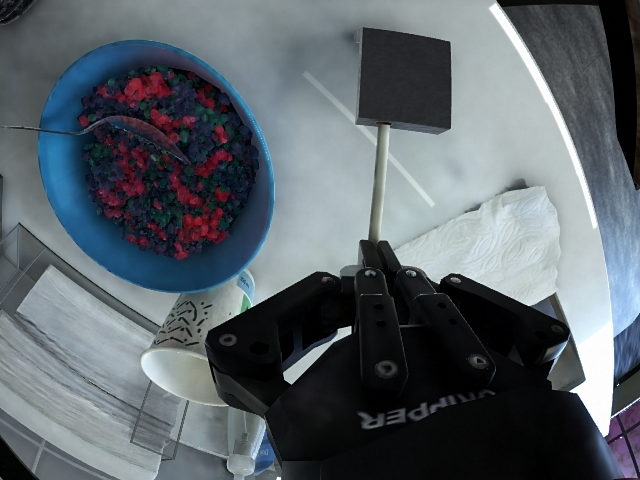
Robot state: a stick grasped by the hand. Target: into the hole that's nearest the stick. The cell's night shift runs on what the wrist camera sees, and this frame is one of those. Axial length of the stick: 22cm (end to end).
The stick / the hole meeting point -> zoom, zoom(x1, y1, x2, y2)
zoom(340, 90, 440, 190)
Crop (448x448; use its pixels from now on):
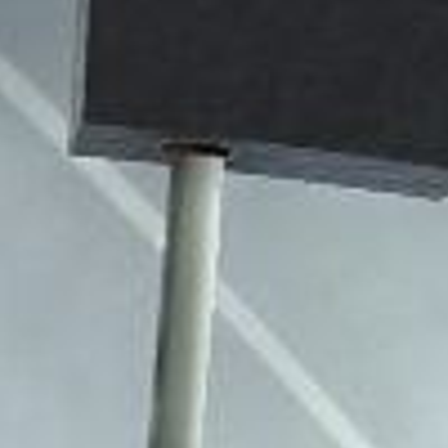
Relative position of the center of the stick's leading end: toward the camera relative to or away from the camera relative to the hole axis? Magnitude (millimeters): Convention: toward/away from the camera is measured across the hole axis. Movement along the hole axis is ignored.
Hard to tell from this view: probably between 4.0 mm toward and 7.0 mm away. A closer look or another angle would help.
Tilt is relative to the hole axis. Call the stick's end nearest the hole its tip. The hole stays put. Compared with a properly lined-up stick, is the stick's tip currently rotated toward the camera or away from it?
The tip is rotated 14° toward the camera.
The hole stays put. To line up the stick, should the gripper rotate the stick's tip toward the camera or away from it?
Rotate the tip 14° away from the camera.
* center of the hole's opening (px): [195, 150]
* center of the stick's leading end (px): [197, 152]
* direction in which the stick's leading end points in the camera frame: [0.03, -0.92, -0.40]
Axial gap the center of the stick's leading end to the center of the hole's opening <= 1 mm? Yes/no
yes
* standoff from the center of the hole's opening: 0.6 mm
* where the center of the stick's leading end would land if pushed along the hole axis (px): [197, 147]
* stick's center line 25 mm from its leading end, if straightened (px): [182, 378]
